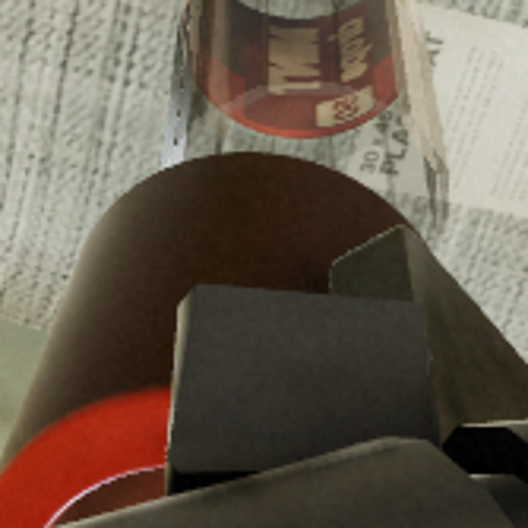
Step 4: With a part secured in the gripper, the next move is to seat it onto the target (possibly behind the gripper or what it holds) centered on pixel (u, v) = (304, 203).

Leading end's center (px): [260, 326]
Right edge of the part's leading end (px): [457, 337]
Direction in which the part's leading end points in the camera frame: [0.12, -0.30, 0.95]
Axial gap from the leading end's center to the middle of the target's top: 21 mm
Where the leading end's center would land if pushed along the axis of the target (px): [262, 196]
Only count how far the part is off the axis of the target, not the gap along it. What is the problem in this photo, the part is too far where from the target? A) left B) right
A
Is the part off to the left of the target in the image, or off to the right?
It's off to the left.
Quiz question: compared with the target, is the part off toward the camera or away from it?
Toward it
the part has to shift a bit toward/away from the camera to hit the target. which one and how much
away, 1 mm
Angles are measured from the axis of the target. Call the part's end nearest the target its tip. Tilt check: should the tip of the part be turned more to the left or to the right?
left
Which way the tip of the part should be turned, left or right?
It should be turned to the left.
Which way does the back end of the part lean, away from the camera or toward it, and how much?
Toward the camera, 10 degrees.
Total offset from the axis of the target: 5 mm
